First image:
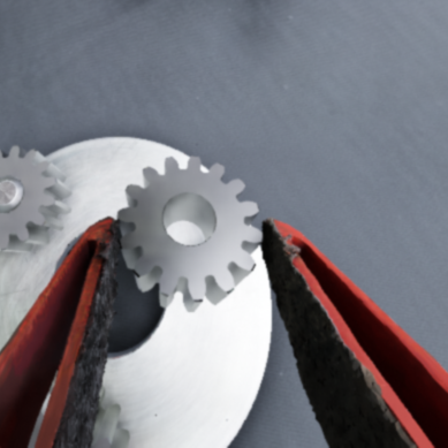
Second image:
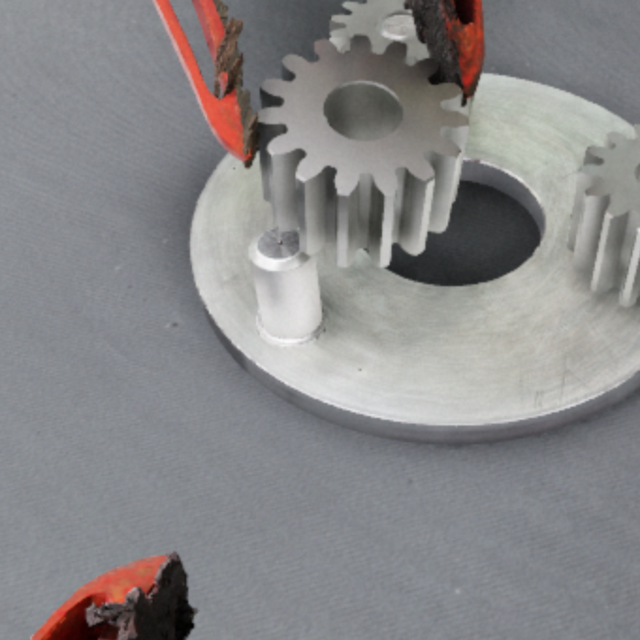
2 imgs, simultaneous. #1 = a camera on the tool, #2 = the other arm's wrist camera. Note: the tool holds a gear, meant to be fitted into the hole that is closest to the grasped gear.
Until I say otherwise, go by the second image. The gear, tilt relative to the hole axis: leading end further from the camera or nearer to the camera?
Further

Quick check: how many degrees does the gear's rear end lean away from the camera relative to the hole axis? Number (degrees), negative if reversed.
-12

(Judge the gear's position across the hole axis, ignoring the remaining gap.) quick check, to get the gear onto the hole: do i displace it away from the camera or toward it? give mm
away from the camera, 27 mm

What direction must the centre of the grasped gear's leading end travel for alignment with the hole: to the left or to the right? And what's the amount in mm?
22 mm right

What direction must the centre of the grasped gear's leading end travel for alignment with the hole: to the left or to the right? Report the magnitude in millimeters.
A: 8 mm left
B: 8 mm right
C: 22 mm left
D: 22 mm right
D

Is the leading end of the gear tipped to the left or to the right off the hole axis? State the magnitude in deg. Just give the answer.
5° left

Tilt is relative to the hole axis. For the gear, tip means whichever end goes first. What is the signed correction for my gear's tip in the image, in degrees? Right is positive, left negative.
5°
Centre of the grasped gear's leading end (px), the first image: (183, 242)
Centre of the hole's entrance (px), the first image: (109, 286)
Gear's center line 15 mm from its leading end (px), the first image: (186, 229)
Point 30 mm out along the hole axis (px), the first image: (96, 292)
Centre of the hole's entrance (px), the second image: (449, 217)
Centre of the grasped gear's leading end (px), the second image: (360, 190)
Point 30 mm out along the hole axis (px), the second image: (452, 123)
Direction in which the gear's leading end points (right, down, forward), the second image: [-0.10, 0.46, 0.88]
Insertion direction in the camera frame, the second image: [-0.01, 0.63, 0.77]
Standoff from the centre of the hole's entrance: 32 mm
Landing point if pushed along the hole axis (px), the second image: (366, 290)
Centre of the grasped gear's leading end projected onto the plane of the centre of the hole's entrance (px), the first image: (179, 246)
